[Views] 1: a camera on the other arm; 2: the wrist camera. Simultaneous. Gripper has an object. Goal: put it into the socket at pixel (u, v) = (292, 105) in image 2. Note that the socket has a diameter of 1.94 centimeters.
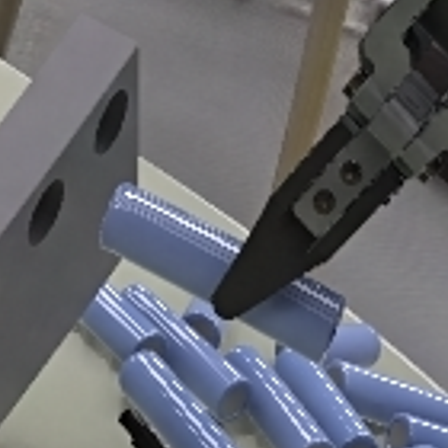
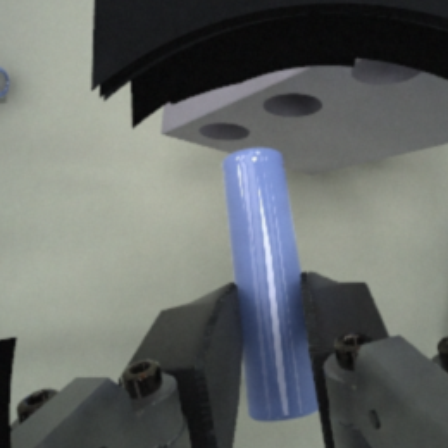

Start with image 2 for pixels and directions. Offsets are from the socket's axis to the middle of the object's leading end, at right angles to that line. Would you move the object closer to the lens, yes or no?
No
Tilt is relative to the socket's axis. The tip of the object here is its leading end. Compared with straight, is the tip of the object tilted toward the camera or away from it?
The tip is tilted 2° away from the camera.
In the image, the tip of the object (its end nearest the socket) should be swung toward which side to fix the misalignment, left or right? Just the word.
right
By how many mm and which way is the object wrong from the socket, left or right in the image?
12.4 mm left
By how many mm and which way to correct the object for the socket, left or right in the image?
12.4 mm right
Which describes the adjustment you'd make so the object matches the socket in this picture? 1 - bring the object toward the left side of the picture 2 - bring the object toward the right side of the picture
2
